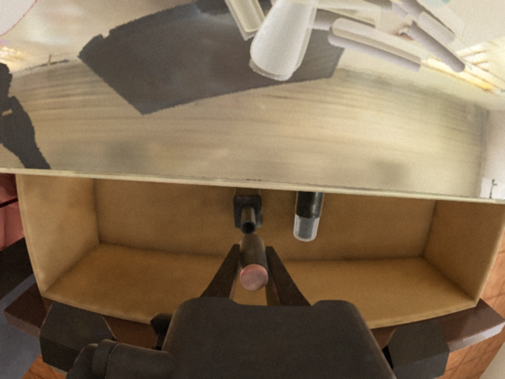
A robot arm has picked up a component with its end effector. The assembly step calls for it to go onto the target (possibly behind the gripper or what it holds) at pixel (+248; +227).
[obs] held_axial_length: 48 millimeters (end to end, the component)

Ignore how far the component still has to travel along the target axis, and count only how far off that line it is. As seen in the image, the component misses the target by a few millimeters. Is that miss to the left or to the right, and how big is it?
To the right, 2 mm
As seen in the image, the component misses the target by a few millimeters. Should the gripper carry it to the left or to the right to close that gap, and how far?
To the left, 2 mm
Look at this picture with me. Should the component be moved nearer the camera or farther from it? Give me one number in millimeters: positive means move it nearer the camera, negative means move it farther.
+4 mm
